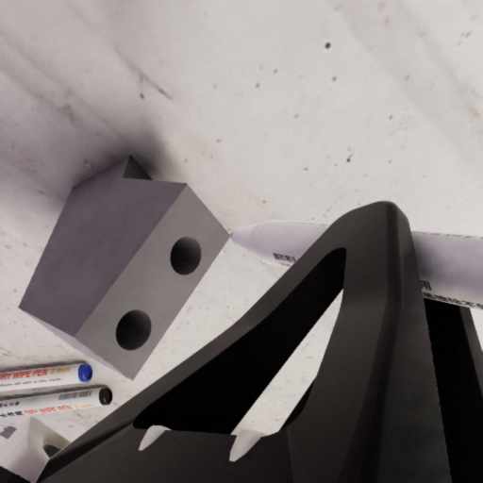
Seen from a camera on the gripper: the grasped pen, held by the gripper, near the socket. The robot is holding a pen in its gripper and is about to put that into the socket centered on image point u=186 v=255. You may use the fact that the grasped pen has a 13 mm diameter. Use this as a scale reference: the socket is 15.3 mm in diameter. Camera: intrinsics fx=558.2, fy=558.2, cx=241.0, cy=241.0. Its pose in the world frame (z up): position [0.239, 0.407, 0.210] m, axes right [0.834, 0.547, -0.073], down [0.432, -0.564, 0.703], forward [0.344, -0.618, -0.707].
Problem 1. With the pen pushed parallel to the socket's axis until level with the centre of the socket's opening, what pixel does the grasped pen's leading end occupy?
(170, 224)

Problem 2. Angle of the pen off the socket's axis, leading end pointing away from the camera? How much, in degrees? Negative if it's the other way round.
16

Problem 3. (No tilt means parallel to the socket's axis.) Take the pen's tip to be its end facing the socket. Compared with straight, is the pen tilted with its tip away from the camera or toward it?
It's tilted with its tip away from the camera.

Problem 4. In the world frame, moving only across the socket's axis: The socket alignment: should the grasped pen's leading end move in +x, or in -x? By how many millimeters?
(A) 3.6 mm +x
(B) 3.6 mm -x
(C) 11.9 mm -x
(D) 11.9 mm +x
D

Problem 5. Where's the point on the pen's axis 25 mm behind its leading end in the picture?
(270, 241)

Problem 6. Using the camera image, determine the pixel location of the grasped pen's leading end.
(232, 235)

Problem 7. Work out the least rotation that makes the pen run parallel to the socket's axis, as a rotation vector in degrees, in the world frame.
[-4, 11, -12]

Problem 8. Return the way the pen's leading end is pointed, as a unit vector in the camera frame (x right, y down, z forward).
[-0.46, -0.08, 0.88]

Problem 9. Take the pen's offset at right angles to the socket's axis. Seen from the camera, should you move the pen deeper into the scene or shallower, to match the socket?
Deeper

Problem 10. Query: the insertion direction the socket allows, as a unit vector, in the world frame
[-0.38, -0.75, -0.55]

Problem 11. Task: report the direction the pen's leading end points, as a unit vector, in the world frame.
[-0.11, -0.76, -0.65]
